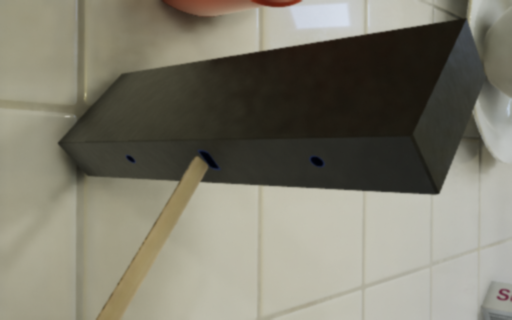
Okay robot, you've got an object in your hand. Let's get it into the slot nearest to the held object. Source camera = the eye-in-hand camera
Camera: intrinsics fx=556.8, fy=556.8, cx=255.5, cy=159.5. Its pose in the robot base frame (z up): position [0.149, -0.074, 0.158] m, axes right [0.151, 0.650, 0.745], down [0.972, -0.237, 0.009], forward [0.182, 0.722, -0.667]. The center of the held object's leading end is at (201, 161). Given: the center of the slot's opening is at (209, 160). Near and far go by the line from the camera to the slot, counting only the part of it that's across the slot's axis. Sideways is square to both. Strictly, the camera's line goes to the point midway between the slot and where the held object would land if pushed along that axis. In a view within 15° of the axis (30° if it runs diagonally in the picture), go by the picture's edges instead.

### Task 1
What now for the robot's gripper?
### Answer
Swing the object's back end 3° left and 5° farther from the camera, pivoting on its leading end. Turn it 20° clockwise, as seen from its back end. Move the object 2 mm right and 2 mm farther from the camera. Then push it straight in.
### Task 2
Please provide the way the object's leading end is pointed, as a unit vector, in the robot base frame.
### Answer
[-0.53, 0.84, -0.10]
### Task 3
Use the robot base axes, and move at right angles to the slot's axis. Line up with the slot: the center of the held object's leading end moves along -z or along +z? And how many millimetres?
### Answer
0 mm
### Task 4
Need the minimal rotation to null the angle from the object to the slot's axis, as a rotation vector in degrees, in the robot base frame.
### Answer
[5, 3, 0]
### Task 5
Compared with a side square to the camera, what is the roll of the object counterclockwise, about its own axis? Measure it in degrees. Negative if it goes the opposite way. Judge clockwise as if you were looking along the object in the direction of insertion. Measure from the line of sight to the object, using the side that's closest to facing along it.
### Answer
-16
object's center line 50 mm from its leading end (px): (112, 303)
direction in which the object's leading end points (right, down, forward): [0.39, -0.71, 0.58]
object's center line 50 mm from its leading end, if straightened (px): (101, 301)
